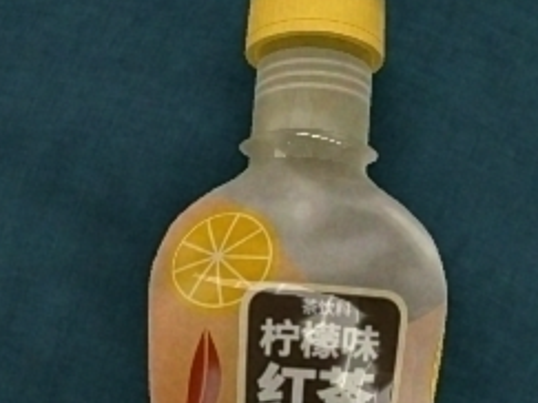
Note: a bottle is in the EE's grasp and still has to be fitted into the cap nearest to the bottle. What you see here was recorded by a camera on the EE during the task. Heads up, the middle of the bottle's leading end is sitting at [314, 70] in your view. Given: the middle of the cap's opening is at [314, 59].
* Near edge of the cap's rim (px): [315, 34]
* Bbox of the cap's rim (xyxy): [255, 34, 373, 79]
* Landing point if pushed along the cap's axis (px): [315, 62]
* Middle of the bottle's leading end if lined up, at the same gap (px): [313, 68]

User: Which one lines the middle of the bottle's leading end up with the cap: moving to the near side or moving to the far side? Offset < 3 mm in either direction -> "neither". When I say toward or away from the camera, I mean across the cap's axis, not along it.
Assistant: neither

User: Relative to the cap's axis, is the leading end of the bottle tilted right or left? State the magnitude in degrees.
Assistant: 1° right
